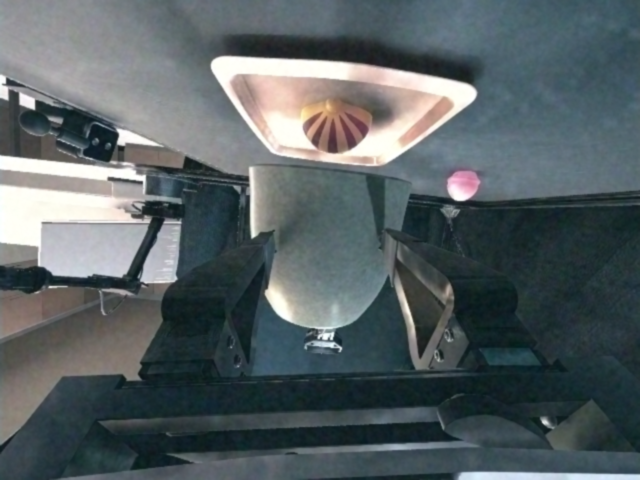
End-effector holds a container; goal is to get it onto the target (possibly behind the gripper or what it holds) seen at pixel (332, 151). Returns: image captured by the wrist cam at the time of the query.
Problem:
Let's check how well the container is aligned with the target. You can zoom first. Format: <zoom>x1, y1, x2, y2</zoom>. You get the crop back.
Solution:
<zoom>210, 40, 460, 290</zoom>
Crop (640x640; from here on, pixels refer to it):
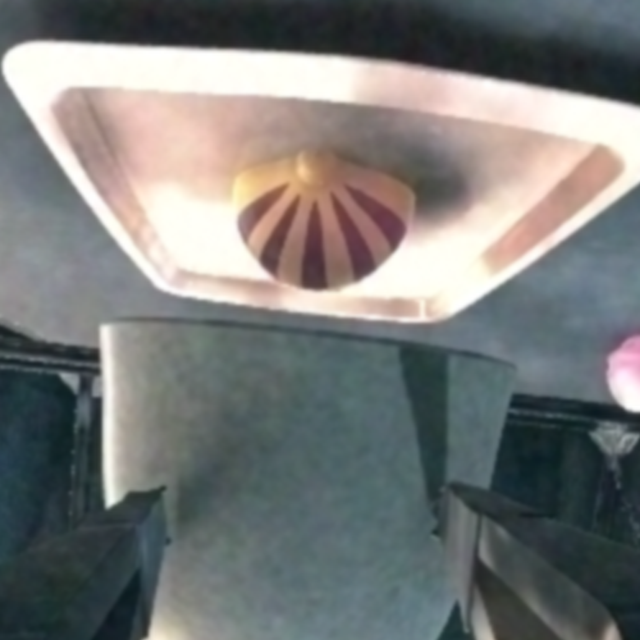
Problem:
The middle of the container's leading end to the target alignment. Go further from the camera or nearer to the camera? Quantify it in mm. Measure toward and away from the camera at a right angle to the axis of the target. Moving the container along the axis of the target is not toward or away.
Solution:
Unclear from this view: probably between 0 mm and 14 mm further. I'd look again from closer, or from another side.
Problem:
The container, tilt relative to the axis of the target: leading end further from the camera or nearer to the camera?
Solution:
nearer
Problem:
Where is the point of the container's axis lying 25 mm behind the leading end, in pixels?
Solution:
[299, 428]
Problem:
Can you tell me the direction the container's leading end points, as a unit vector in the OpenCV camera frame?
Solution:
[0.10, -0.98, -0.18]
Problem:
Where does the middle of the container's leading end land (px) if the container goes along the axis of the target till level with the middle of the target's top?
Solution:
[314, 279]
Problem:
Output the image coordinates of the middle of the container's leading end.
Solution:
[307, 347]
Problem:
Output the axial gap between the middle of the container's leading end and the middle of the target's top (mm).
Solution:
21
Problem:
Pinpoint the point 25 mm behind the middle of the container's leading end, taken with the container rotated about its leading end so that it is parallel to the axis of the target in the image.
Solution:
[298, 428]
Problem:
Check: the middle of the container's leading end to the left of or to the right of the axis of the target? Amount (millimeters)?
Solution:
0 mm
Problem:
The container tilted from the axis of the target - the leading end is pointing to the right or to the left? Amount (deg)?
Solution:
0°
